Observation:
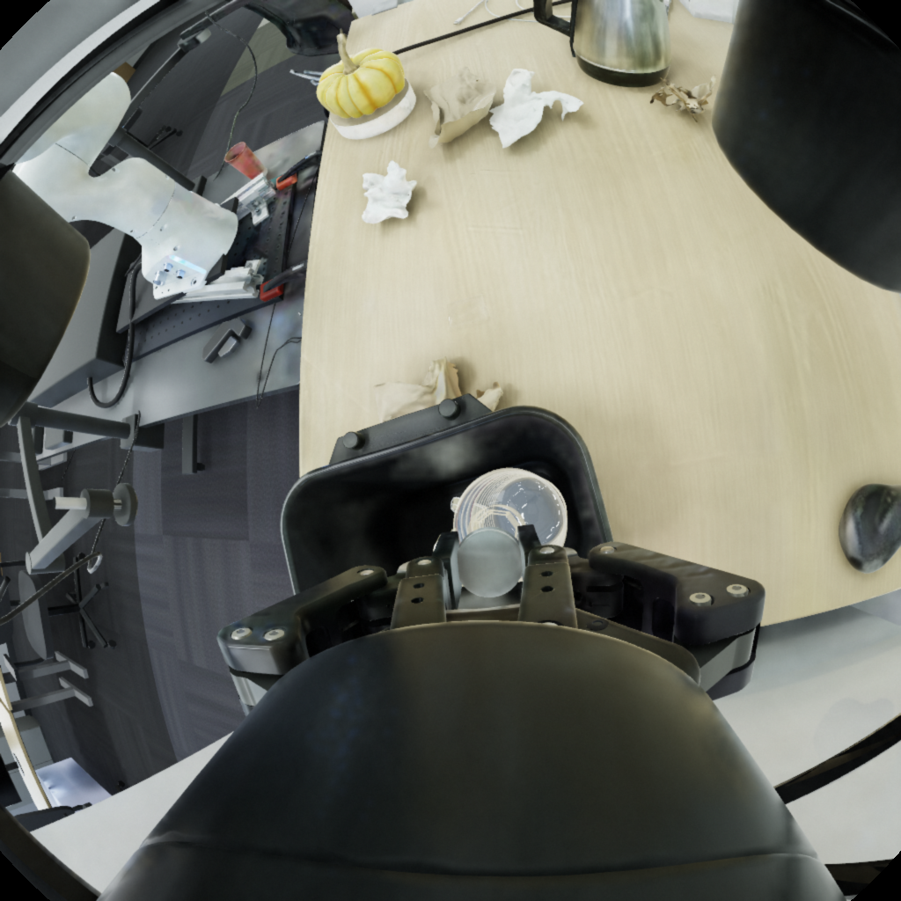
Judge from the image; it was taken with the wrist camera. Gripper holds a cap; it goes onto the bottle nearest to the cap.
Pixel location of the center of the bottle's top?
(494, 534)
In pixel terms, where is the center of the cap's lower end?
(490, 561)
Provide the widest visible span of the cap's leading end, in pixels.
69 px
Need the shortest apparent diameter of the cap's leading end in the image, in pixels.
68 px
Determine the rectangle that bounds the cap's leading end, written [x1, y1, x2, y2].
[455, 526, 524, 594]
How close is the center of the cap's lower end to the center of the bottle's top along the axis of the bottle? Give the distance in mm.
Can't tell exactly when looking along the axis: about 6 to 26 mm. A side view would settle it.
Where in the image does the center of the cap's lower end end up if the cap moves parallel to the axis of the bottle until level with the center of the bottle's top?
(494, 557)
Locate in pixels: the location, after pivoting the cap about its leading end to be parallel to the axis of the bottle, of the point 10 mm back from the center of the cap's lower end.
(485, 565)
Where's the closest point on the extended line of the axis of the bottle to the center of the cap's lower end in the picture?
(490, 536)
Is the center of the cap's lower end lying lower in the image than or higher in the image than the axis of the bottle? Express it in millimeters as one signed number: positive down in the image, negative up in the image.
10
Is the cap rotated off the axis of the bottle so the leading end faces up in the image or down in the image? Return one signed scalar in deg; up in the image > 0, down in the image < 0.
-3
